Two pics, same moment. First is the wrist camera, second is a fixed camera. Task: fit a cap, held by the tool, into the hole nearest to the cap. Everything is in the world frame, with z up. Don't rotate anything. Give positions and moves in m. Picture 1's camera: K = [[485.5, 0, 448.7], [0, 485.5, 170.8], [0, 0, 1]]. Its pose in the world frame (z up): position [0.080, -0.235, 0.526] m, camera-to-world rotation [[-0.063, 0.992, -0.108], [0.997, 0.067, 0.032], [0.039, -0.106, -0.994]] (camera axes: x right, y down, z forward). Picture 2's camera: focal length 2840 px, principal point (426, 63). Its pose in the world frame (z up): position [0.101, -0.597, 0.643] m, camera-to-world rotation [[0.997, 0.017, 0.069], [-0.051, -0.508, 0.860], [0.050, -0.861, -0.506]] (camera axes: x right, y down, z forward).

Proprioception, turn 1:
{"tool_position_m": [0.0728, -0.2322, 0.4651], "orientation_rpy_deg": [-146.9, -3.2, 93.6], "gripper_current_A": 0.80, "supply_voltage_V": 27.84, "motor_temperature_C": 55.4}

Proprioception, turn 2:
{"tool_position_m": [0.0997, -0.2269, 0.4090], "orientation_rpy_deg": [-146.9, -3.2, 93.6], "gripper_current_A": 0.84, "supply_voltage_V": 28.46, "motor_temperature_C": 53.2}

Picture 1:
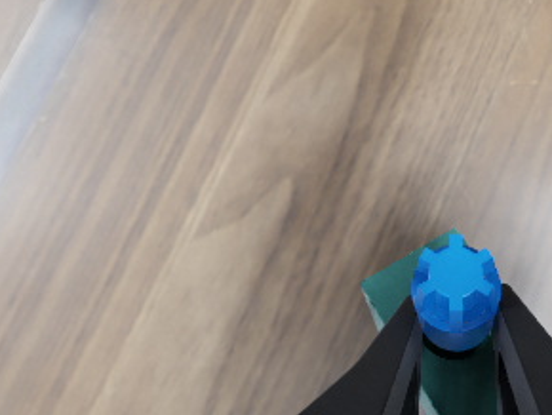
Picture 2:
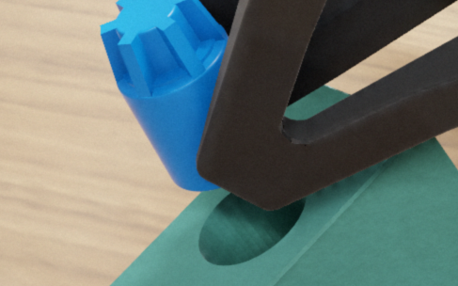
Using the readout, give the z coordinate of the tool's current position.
0.4090 m

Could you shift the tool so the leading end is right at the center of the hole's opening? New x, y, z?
[0.1043, -0.2264, 0.3966]

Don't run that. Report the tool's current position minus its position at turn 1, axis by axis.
[0.0269, 0.0053, -0.0561]
